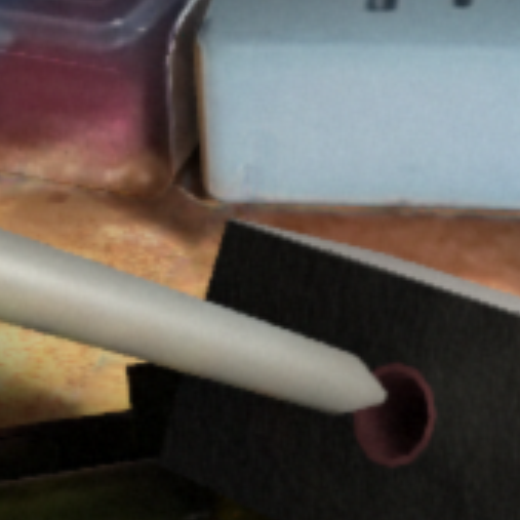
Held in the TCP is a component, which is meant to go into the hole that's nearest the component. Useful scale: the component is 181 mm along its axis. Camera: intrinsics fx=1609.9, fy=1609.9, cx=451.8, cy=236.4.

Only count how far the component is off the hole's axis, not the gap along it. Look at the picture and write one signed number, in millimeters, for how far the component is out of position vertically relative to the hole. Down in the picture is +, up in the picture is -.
-2 mm
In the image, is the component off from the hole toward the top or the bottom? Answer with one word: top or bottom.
top
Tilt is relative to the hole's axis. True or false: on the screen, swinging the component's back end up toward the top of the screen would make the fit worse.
True
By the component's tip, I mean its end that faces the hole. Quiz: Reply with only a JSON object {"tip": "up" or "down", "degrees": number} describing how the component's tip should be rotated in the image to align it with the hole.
{"tip": "up", "degrees": 5}
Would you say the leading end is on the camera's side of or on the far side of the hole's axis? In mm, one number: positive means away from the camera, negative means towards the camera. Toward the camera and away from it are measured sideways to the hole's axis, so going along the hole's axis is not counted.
-1
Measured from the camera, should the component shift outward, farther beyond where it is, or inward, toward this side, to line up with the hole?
Outward
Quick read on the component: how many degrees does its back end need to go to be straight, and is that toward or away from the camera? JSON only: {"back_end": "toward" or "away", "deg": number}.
{"back_end": "away", "deg": 11}
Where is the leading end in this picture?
(378, 395)
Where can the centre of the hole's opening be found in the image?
(393, 414)
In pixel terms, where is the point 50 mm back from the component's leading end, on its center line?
(43, 280)
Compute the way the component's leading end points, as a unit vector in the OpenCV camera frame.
[0.38, 0.23, 0.89]
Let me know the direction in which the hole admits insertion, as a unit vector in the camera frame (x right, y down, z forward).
[0.57, 0.15, 0.81]
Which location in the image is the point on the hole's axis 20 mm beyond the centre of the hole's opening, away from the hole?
(249, 400)
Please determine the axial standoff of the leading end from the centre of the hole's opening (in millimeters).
4 mm
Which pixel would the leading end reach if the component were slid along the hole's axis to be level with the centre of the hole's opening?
(402, 398)
